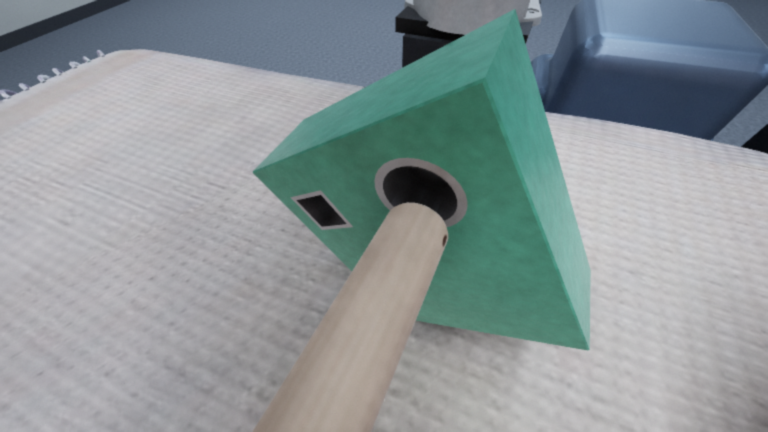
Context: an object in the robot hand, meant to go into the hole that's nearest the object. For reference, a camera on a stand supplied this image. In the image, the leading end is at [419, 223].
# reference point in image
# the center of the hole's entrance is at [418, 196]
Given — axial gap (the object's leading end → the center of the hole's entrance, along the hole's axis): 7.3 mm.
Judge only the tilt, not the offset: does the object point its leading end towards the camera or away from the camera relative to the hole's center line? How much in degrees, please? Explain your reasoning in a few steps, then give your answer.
If it were straight, the object would be seen about 55° from end-on
It's seen about 50° from end-on
Its back end leans 55 - 50 = 5° towards the camera, so its leading end points away from the camera
So: Away, 5°
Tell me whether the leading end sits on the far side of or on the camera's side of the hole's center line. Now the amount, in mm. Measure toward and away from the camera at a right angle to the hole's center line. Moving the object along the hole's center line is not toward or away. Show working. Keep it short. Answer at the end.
Leading end at [419, 223], hole at [418, 196]
Gap along the axis ≈ 7.3 mm
Pushed straight in, it lands at [427, 204]
Its miss has a component of 3.0 px away from the camera
Scale that way ≈ 2.29 px/mm
Offset = 3.0 / 2.29 = 1.3 mm
So: Far side, 1.3 mm
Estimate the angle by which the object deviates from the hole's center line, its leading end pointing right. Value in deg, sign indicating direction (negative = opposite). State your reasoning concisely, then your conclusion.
Leading end at [419, 223]
30 mm back along its center line: [368, 323]
If it were straight, that would be at [372, 329]
The difference has a component of 5.9 px left
At about 4.85 px/mm, that's 5.9 / 4.85 = 1.2 mm
Its back end leans asin(1.2 / 30) = 2° that way, so its leading end points right
So: +2
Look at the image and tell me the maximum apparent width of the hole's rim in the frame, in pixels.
78 px
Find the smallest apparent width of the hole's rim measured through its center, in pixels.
51 px
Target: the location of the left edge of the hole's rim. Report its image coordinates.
[383, 181]
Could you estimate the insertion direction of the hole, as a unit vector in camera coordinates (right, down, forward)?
[0.40, -0.73, 0.55]
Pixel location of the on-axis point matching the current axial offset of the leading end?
[409, 215]
